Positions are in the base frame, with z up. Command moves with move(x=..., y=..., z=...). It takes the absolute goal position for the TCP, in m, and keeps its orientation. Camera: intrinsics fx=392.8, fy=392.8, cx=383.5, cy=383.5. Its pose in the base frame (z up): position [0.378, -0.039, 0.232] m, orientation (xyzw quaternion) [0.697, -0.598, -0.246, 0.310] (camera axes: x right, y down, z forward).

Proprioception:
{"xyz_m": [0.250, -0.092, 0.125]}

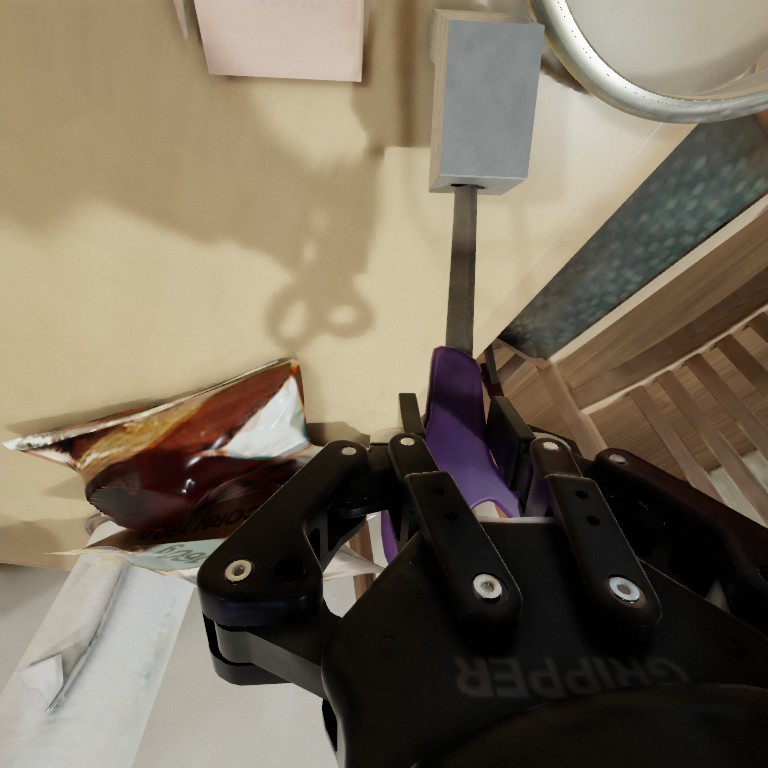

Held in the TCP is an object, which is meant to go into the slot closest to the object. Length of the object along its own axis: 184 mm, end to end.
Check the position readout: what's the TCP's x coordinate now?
0.250
